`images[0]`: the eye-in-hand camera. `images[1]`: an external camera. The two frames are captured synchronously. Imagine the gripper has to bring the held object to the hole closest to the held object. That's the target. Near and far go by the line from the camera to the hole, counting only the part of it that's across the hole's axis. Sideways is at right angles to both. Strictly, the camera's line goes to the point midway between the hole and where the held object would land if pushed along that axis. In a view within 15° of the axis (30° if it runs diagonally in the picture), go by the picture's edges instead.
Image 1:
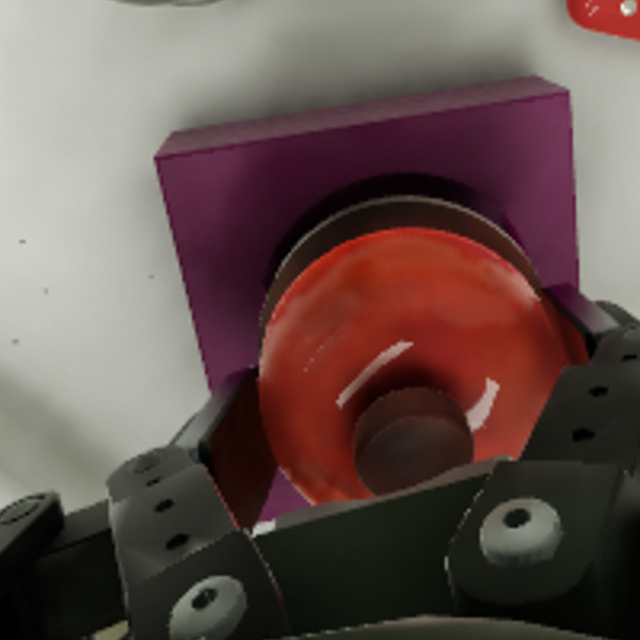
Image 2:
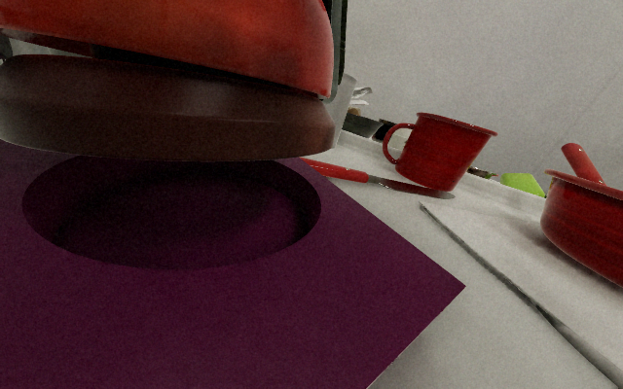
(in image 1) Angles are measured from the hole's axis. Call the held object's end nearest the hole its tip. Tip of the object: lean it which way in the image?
Left
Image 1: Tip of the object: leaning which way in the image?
Right
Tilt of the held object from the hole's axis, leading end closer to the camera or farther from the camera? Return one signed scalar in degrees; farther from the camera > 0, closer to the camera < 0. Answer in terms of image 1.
9
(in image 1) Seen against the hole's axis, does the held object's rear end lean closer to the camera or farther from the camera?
closer
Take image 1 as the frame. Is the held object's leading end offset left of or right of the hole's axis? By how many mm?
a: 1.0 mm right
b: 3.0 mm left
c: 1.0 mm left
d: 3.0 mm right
c
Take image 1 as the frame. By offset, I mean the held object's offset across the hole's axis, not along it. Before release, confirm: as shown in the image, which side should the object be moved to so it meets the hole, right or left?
Right
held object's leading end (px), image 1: (406, 336)
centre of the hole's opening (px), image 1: (400, 302)
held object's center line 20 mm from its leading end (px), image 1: (410, 377)
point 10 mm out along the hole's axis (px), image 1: (406, 322)
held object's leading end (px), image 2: (215, 132)
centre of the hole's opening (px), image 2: (216, 179)
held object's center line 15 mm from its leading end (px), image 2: (210, 75)
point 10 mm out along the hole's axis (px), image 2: (218, 151)
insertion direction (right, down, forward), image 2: [-0.27, 0.86, 0.43]
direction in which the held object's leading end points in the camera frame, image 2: [-0.10, 0.92, 0.39]
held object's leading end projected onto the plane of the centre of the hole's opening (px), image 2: (213, 179)
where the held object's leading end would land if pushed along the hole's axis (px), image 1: (396, 303)
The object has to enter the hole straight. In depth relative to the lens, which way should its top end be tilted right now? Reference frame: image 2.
Toward the lens
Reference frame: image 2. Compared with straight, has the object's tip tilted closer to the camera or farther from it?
Closer to the camera.
